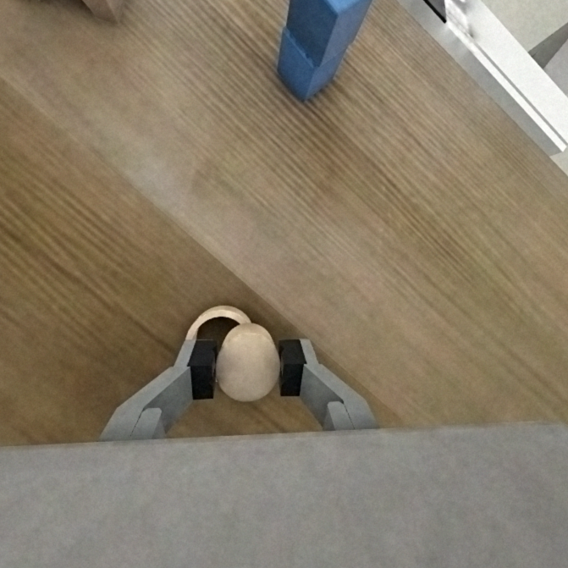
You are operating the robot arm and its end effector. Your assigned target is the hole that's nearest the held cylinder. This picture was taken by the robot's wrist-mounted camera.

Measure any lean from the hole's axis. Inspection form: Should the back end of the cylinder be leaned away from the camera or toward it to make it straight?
The back end should be leaned 6° away from the camera.

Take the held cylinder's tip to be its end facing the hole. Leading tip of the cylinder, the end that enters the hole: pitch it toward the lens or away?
Toward the lens

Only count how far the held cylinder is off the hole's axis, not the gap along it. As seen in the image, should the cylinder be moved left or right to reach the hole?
Left

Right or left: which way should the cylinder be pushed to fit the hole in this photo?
It should be pushed to the left.
